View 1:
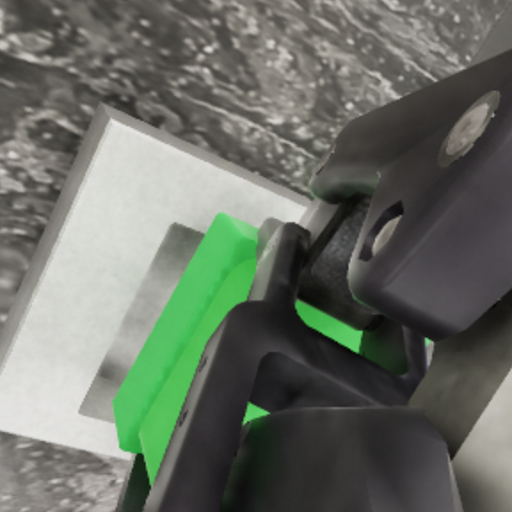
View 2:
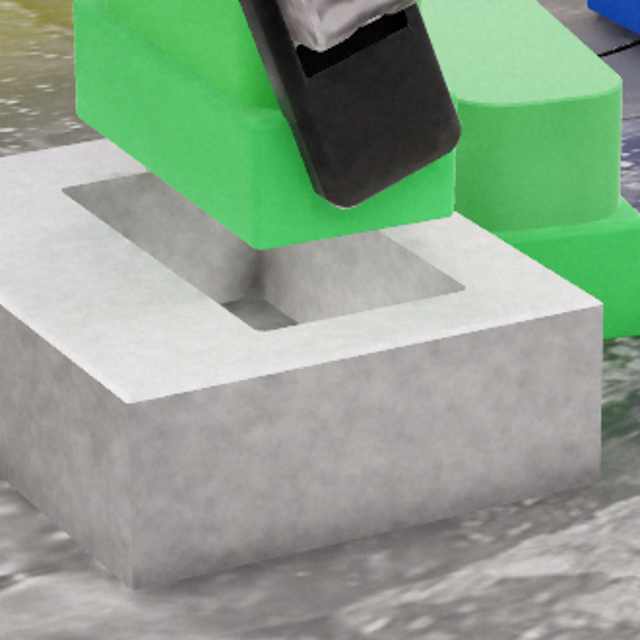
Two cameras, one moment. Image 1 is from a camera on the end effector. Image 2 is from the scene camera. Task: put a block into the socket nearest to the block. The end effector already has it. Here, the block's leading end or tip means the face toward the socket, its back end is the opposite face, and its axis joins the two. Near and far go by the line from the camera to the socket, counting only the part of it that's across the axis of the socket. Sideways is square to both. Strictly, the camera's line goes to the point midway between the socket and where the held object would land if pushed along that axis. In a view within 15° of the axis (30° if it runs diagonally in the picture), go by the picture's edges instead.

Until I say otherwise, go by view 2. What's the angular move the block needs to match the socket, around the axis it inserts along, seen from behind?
1.6 degrees counterclockwise

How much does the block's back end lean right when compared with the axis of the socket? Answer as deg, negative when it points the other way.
0.6

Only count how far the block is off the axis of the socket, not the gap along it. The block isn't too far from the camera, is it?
Yes, it is.

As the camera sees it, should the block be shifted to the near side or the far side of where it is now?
the near side

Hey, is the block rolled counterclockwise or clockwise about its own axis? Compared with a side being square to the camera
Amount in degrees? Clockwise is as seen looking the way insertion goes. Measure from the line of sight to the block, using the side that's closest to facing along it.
Counterclockwise, 25.5°

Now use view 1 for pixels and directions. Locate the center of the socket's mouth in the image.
(173, 339)

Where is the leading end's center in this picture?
(210, 330)

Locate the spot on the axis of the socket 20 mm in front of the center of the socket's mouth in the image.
(189, 379)

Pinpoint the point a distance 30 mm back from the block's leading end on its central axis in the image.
(245, 398)

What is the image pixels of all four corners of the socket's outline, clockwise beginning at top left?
(172, 220), (274, 261), (174, 439), (76, 414)

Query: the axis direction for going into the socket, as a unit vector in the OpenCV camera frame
[-0.21, -0.38, 0.90]

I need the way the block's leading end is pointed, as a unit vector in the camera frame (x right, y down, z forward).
[-0.21, -0.39, 0.90]

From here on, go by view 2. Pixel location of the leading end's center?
(259, 163)

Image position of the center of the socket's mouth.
(257, 237)

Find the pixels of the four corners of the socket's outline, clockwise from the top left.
(57, 188), (256, 152), (470, 289), (258, 333)

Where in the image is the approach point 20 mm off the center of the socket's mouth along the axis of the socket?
(255, 105)

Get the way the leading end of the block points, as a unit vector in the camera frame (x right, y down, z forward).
[-0.01, 0.91, 0.40]

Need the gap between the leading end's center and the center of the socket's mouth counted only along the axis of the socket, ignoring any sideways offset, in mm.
7 mm

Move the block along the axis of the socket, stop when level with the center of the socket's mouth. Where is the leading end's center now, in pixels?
(260, 211)

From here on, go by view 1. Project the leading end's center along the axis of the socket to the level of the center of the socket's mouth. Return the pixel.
(203, 317)

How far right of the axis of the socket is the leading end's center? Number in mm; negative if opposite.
10

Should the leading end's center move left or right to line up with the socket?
Left
